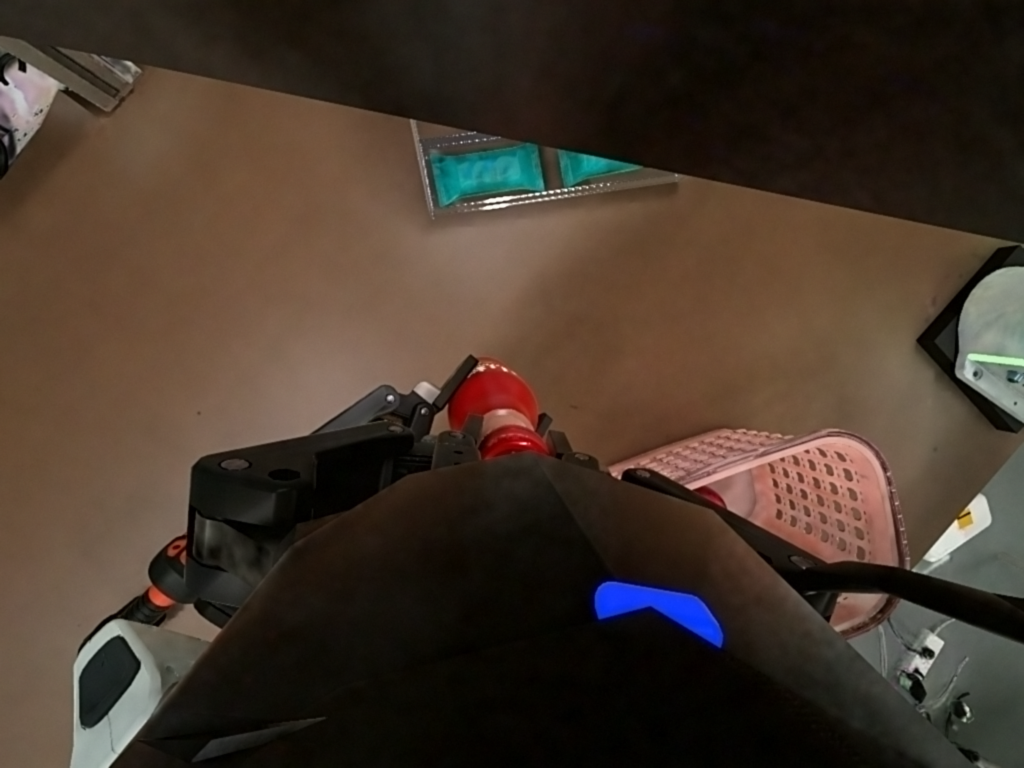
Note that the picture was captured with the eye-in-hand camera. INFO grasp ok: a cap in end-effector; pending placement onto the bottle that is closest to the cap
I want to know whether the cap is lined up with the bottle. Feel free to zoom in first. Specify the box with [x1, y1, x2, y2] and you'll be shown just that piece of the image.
[450, 410, 560, 520]
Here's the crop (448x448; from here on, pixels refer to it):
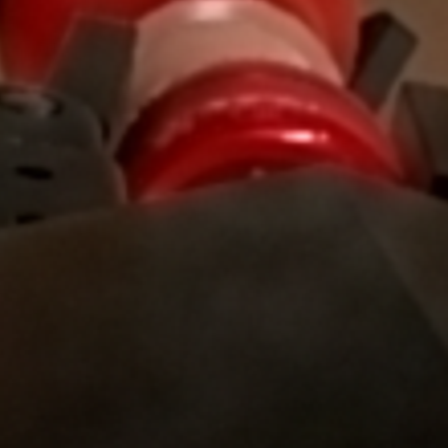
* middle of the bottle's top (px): (236, 172)
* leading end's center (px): (254, 202)
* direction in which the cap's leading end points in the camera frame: [-0.02, -0.14, 0.99]
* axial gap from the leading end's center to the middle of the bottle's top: 8.8 mm
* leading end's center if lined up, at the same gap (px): (245, 199)
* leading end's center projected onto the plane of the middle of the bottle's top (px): (244, 175)
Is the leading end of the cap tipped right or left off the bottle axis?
right
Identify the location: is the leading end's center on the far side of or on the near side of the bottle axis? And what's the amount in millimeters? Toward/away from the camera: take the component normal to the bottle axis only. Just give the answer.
0.6 mm to the far side
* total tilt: 5°
